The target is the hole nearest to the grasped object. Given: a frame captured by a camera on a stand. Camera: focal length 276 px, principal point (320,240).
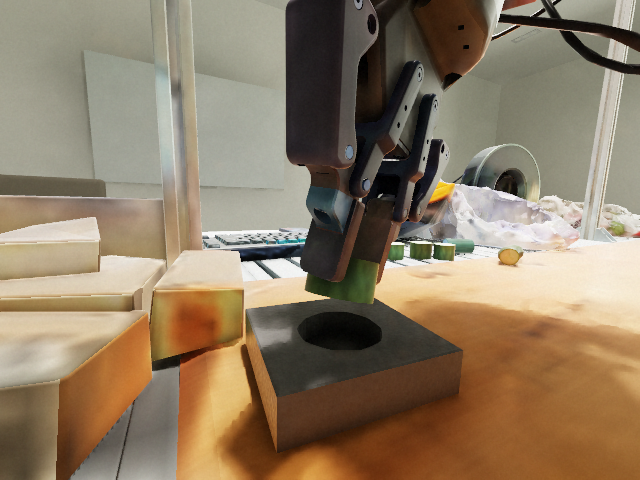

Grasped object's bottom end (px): (338,295)
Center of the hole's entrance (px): (339,328)
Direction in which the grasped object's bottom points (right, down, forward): [-0.18, 0.98, -0.10]
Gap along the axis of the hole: 11.8 mm
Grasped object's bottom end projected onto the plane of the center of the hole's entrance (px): (338,317)

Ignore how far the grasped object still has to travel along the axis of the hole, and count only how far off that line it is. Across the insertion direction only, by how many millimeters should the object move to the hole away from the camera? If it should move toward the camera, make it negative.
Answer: -12.5 mm

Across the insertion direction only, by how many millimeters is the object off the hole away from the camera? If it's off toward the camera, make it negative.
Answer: +12.5 mm

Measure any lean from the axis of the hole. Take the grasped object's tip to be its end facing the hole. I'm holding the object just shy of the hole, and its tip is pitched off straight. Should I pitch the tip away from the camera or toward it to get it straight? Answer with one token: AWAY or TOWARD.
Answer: AWAY

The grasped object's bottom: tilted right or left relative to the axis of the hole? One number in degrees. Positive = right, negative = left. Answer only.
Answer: -8
